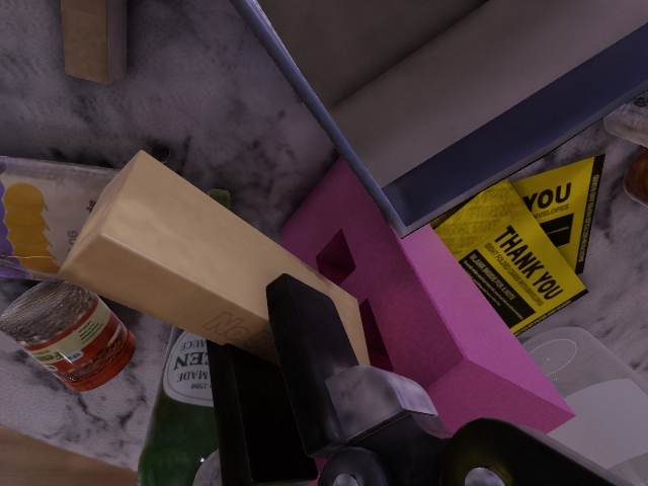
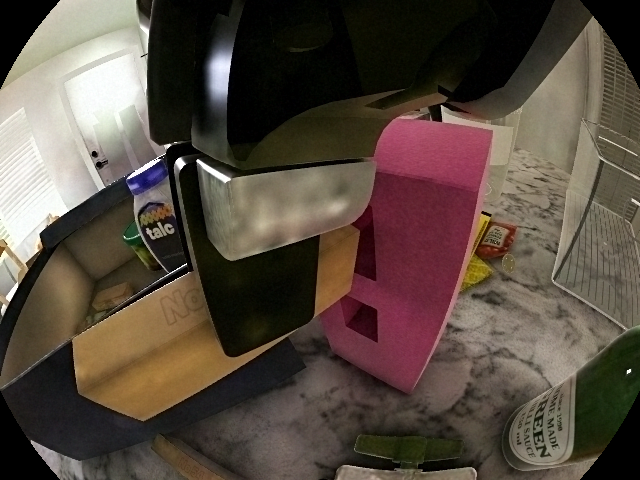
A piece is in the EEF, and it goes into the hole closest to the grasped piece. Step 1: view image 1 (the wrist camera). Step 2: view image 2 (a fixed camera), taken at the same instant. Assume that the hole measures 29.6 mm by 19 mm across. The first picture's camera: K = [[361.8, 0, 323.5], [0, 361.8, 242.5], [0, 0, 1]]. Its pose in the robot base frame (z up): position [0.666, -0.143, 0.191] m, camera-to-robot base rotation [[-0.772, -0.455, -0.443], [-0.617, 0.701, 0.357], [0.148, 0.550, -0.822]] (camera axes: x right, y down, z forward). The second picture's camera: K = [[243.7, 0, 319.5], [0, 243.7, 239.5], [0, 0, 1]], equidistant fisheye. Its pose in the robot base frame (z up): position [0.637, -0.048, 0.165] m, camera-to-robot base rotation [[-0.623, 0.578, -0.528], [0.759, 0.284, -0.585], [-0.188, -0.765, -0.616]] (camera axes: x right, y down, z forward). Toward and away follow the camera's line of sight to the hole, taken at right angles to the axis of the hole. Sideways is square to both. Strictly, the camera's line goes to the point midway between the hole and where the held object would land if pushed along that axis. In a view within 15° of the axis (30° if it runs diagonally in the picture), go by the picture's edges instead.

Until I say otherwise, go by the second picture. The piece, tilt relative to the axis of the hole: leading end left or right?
Right

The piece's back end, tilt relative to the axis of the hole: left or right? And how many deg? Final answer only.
11.8 deg left

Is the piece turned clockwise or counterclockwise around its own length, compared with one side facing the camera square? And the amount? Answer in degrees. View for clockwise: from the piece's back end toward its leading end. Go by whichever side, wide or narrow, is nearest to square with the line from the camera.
35.1 deg counterclockwise

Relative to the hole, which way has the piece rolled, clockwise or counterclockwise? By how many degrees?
10.3 deg clockwise

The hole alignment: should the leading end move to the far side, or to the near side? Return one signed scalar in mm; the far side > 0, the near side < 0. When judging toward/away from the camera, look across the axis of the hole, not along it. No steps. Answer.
0.0

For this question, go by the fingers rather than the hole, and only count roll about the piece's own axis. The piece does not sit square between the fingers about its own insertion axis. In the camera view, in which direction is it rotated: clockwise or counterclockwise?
Clockwise
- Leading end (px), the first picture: (345, 342)
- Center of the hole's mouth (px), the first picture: (358, 348)
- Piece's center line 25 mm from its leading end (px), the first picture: (289, 311)
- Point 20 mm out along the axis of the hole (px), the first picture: (308, 326)
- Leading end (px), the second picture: (338, 250)
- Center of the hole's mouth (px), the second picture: (348, 239)
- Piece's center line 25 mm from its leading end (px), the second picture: (266, 294)
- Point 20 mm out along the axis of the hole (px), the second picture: (306, 282)
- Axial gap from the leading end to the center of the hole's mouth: 5.6 mm
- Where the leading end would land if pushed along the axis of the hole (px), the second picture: (348, 239)
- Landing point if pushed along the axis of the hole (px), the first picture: (358, 348)
